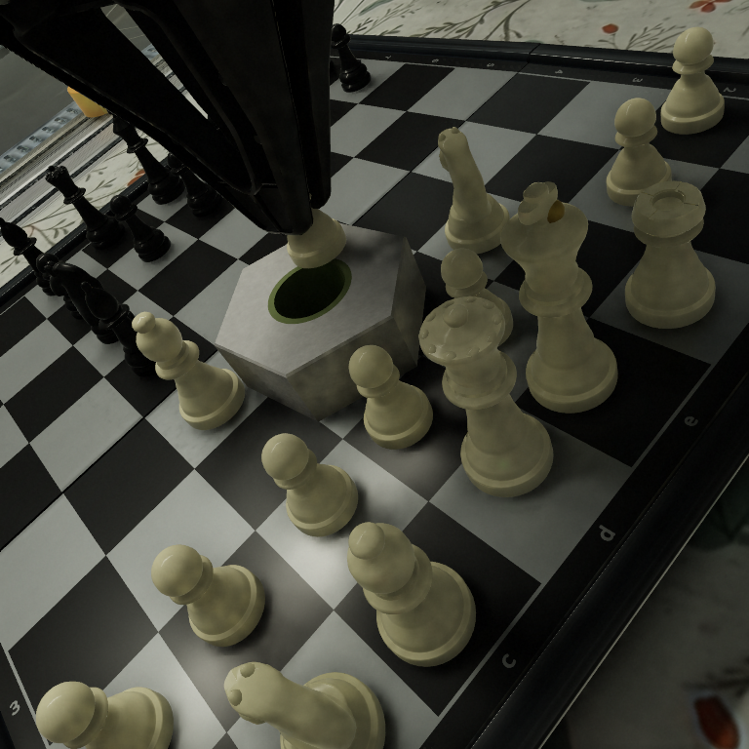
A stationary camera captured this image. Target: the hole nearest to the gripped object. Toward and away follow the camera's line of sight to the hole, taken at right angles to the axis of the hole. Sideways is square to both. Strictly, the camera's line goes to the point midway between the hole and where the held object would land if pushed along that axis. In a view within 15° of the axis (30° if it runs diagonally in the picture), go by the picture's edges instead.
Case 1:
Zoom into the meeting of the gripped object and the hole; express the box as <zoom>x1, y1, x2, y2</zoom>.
<zoom>200, 170, 410, 380</zoom>
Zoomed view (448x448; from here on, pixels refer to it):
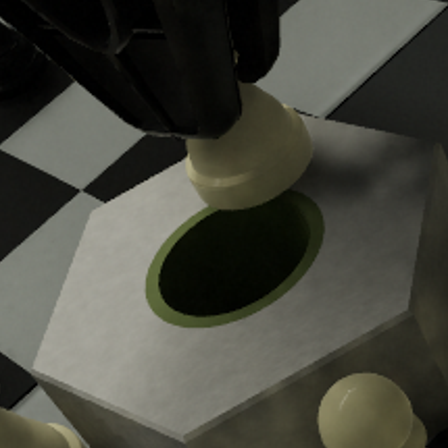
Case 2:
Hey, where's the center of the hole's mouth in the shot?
[233, 255]
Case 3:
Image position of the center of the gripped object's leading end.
[255, 167]
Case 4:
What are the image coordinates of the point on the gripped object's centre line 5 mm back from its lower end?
[238, 135]
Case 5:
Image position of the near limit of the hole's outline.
[257, 300]
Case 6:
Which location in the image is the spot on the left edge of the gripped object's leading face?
[200, 198]
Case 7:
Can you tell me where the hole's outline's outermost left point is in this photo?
[161, 296]
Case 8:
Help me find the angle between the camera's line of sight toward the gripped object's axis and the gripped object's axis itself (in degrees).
57 deg
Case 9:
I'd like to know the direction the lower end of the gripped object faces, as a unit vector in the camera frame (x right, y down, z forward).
[0.34, 0.62, 0.71]
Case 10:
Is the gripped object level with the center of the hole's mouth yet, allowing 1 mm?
yes
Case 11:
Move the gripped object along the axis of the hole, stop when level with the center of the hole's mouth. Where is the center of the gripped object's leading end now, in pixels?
[255, 168]
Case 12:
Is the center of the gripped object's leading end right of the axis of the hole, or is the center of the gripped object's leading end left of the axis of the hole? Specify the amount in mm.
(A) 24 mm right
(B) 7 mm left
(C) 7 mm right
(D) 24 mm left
C
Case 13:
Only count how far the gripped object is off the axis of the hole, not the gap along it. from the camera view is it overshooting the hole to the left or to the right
to the right
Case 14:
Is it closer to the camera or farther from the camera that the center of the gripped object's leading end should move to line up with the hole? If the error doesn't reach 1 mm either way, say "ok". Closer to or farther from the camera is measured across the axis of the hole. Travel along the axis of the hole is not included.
closer
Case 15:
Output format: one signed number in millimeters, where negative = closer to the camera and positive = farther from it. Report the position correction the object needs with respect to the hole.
-13
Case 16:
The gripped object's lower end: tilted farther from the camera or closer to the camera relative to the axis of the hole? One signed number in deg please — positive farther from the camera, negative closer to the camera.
0
